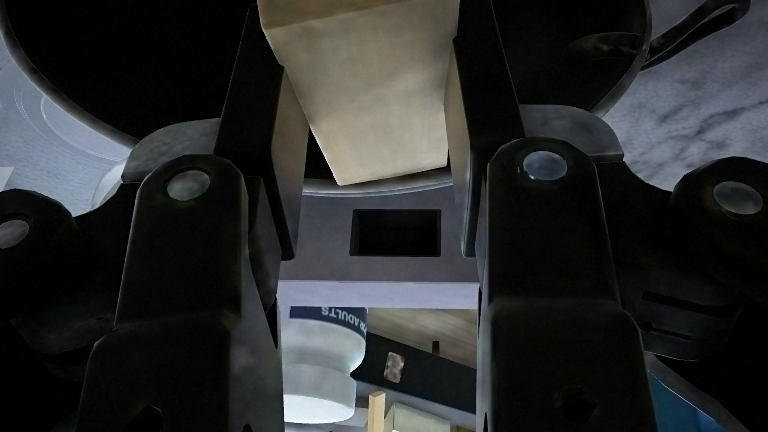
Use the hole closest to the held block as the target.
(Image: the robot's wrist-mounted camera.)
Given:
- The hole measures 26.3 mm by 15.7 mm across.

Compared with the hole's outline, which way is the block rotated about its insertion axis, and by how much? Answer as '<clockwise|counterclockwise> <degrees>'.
counterclockwise 13
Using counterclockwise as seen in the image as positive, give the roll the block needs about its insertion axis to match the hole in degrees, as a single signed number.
-13
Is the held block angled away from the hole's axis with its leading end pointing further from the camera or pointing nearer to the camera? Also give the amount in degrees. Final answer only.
Further, 17°
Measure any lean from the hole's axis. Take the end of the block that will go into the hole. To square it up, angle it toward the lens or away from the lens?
Toward the lens
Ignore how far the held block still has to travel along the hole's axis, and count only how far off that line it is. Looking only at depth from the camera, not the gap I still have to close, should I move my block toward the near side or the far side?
Toward the far side.
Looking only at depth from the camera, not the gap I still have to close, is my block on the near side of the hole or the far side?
It's on the near side.
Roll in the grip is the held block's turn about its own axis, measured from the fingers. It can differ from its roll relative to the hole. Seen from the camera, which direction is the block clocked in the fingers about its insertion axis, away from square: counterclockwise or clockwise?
counterclockwise
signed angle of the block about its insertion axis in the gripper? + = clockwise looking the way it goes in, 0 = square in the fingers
-9°
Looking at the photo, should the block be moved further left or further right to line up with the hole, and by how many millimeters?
Further left, 0.7 mm
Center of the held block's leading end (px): (387, 147)
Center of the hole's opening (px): (395, 232)
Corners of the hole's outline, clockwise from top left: (356, 211), (437, 211), (436, 254), (353, 254)
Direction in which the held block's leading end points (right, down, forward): [0.07, 0.22, 0.97]
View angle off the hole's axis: 29°
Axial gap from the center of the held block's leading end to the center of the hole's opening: 62.4 mm
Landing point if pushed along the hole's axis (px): (402, 265)
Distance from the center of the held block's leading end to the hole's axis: 11.9 mm
